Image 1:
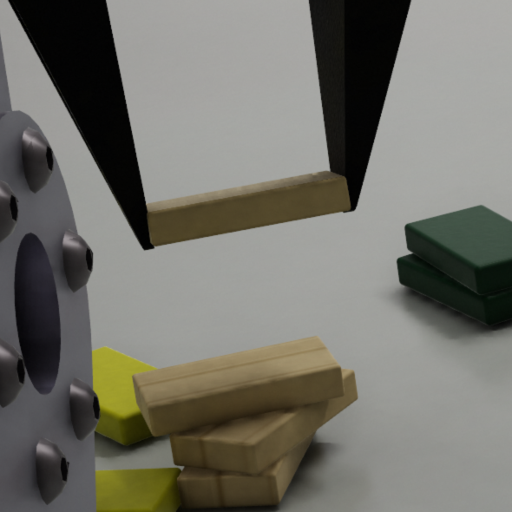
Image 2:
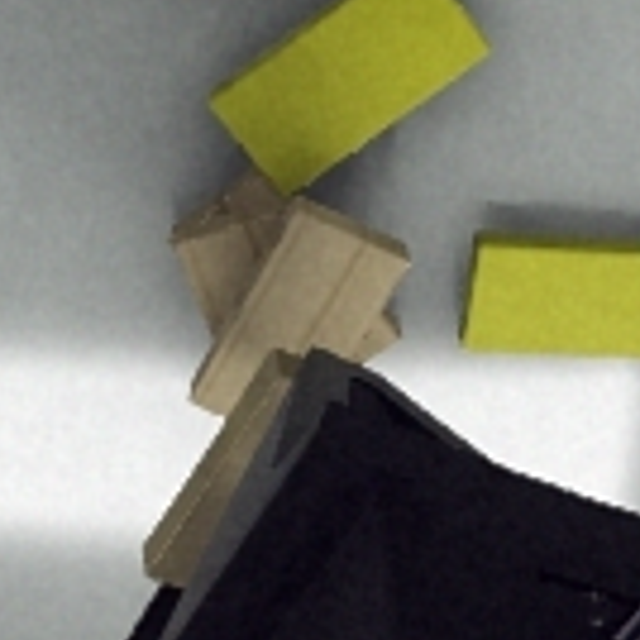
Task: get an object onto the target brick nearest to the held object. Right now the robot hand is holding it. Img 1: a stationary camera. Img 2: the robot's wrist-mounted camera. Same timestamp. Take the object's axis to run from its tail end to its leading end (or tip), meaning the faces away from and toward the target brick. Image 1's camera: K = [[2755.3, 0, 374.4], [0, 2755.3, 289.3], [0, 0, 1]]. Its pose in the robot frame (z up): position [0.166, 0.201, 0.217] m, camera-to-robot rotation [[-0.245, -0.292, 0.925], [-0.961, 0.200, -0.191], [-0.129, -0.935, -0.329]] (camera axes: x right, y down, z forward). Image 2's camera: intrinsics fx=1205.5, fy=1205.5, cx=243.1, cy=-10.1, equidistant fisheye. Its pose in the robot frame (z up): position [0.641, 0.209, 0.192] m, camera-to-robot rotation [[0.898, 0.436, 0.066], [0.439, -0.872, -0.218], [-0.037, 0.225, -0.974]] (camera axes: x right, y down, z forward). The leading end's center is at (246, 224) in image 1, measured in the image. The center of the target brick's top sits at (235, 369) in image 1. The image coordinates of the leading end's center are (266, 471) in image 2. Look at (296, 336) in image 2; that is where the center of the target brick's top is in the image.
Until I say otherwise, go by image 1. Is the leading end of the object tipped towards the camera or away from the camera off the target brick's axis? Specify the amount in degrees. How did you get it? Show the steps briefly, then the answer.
Leading end at (246, 224)
10 mm back along its center line: (237, 175)
If it were straight, that would be at (238, 177)
The difference has a component of 2.9 px away from the camera
At about 1.43 px/mm, that's 2.9 / 1.43 = 2.0 mm
Its tail end leans asin(2.0 / 10) = 12° that way, so its leading end points towards the camera
Answer: 12° towards

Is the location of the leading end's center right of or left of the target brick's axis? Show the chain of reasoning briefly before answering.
Leading end at (246, 224), target brick at (235, 369)
Gap along the axis ≈ 30.2 mm
Pushed straight on, it lands at (267, 365)
Its miss has a component of 32.7 px right
Scale that way ≈ 4.94 px/mm
Offset = 32.7 / 4.94 = 6.6 mm
Answer: Right

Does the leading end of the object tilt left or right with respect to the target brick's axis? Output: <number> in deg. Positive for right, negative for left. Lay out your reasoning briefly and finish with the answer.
Leading end at (246, 224)
10 mm back along its center line: (237, 175)
If it were straight, that would be at (238, 177)
The difference has a component of 1.0 px left
At about 5.04 px/mm, that's 1.0 / 5.04 = 0.2 mm
Its tail end leans asin(0.2 / 10) = 1° that way, so its leading end points right
Answer: 1

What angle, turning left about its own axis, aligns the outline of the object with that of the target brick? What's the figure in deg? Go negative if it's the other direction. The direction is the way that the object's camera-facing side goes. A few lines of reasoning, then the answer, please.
Across its leading end, its midline runs from (148, 242) to (343, 206)
Matched to the target brick, that would run from (148, 243) to (342, 206)
So it's rolled about 2° left
Answer: -2

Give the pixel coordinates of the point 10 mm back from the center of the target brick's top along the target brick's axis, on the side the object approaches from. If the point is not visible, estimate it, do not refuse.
(227, 323)

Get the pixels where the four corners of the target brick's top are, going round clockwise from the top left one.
(130, 373), (319, 333), (342, 365), (147, 406)

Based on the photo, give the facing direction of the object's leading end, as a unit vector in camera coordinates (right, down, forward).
[0.16, 0.98, 0.13]

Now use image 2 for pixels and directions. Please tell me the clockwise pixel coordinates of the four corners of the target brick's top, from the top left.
(295, 207), (413, 261), (296, 450), (184, 404)

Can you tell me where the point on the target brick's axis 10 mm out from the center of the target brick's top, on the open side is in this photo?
(296, 367)

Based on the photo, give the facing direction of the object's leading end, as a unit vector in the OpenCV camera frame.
[-0.14, -0.32, 0.94]

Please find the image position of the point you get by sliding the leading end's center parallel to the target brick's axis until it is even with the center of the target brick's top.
(270, 363)

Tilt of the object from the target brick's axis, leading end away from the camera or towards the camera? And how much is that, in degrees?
6° towards

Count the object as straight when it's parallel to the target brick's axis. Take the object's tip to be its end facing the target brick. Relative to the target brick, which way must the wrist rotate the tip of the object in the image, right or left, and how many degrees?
Right, 10 degrees

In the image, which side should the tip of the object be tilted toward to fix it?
Right
